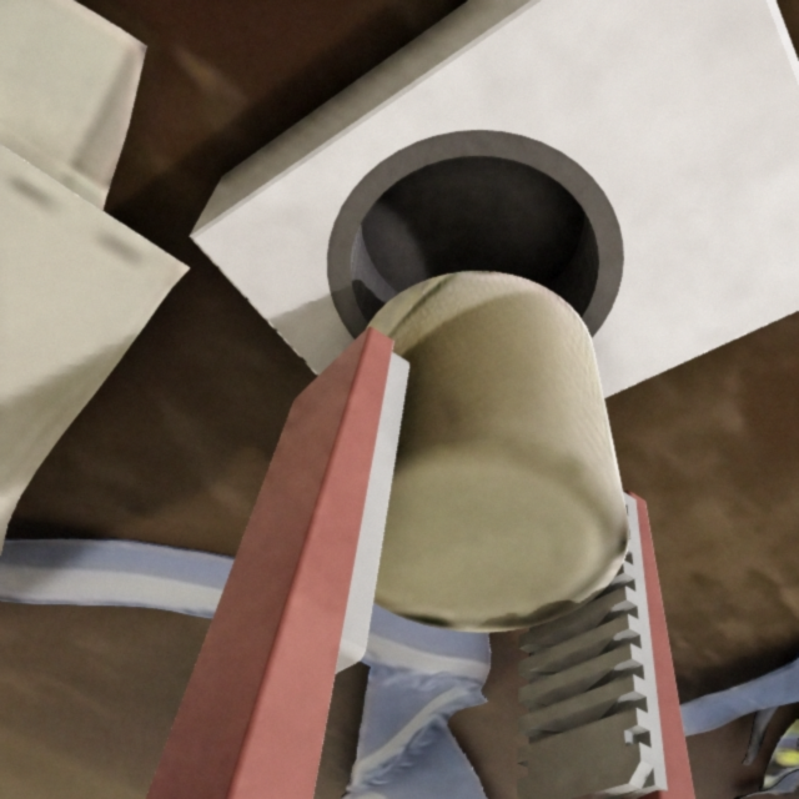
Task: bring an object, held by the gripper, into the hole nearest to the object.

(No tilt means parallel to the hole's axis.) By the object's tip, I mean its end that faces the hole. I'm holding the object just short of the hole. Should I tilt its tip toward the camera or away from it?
Away from the camera.
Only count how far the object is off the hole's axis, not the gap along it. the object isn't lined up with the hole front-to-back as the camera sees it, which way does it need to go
forward, toward the camera
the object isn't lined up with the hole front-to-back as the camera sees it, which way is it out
back, away from the camera
